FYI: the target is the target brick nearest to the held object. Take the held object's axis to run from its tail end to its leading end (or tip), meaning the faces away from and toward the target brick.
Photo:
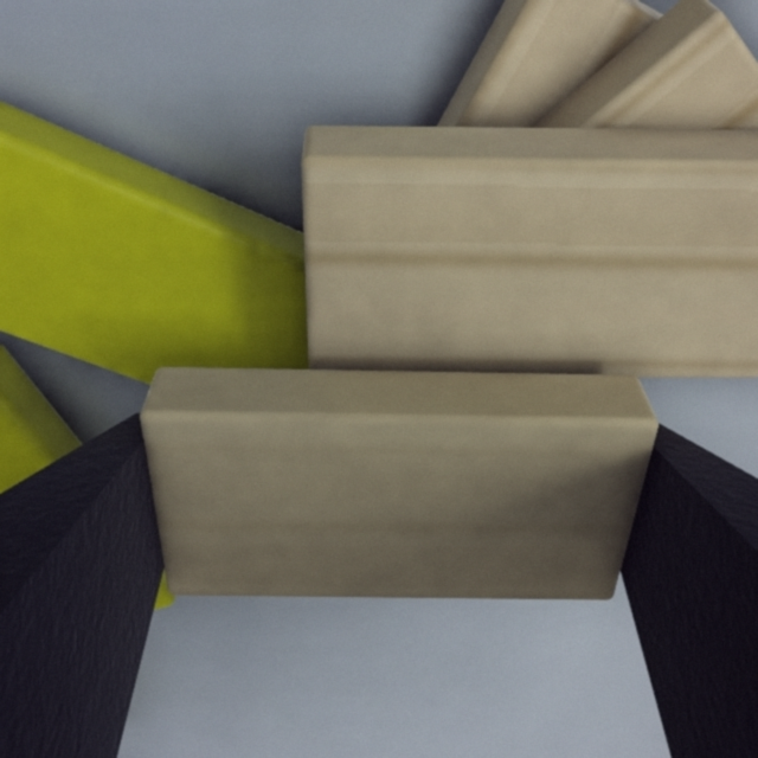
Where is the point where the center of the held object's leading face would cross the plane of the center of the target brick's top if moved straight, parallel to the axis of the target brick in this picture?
(393, 439)
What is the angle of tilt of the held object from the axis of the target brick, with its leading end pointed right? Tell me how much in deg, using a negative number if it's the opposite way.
0
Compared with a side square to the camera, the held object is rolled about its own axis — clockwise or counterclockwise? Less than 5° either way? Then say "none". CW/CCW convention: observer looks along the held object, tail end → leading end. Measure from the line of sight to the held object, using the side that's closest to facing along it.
none
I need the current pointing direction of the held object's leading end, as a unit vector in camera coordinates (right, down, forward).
[-0.01, -0.56, 0.83]
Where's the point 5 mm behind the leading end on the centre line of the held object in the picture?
(395, 501)
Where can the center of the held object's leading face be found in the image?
(394, 463)
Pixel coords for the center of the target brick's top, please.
(553, 280)
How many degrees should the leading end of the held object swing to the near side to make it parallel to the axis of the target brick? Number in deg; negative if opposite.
3
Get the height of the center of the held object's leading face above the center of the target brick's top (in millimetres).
3.2 mm
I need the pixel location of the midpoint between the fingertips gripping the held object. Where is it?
(394, 455)
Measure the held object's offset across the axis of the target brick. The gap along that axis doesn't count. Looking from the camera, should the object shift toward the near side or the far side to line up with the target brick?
Near side
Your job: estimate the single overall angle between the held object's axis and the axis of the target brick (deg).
3°
